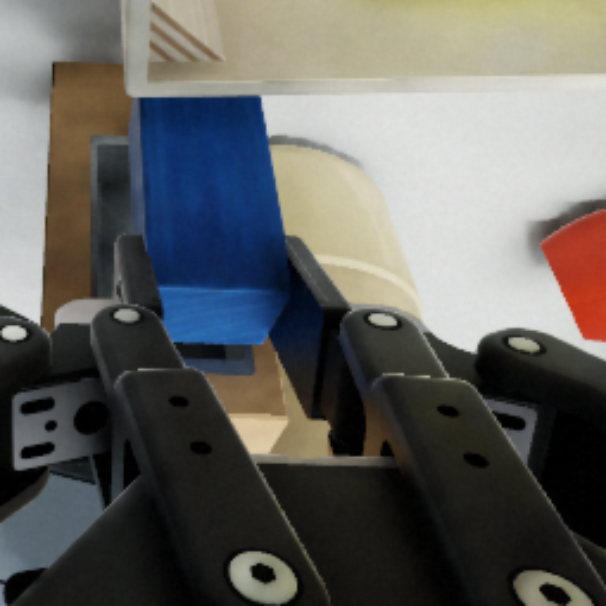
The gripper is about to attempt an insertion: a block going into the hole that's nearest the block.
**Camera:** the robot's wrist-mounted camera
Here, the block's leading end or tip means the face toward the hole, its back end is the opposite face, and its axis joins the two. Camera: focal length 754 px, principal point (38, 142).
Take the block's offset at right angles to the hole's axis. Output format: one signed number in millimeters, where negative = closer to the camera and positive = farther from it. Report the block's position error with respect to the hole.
2.4
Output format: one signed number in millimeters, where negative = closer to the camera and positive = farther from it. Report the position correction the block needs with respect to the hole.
-2.4
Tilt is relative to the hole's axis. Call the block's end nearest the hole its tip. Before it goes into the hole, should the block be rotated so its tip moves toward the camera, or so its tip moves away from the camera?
It should be rotated so its tip moves toward the camera.
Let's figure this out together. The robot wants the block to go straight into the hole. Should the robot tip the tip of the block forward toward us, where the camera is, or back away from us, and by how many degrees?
Forward toward us, 7 degrees.
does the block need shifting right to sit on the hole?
no
